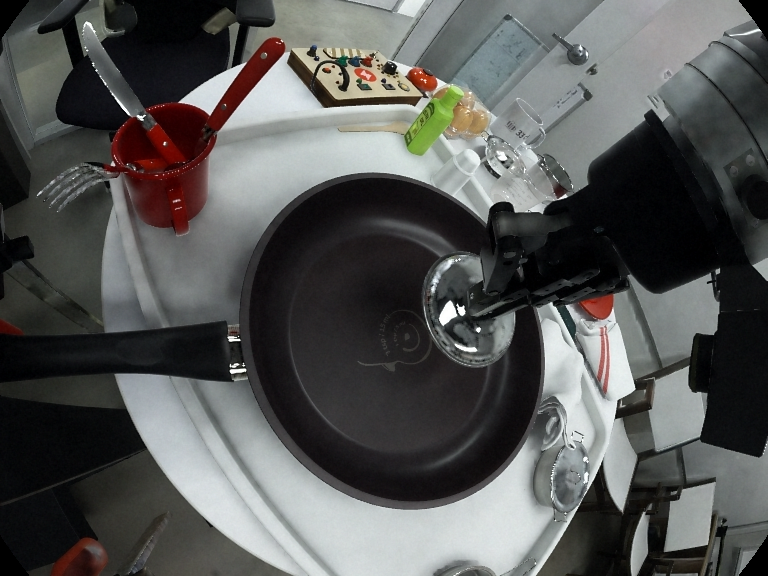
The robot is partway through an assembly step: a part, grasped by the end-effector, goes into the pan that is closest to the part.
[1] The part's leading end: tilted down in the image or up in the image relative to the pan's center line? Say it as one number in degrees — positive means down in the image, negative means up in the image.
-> -4

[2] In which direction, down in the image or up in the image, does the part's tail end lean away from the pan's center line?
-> Down

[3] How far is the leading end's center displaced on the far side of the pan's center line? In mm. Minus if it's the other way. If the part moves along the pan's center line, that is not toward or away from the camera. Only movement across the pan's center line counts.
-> 13.9

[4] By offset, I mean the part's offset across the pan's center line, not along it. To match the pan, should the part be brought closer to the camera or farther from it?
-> Closer

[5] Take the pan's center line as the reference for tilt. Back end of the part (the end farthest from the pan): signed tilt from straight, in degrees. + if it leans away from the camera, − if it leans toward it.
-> -6°

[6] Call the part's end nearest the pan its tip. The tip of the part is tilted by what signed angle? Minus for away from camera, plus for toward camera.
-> -6°
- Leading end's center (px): (472, 308)
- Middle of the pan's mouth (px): (433, 321)
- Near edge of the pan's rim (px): (263, 394)
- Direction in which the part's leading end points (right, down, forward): [-0.38, 0.27, 0.88]
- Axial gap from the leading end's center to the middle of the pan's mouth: 34.8 mm
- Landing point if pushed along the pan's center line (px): (446, 320)
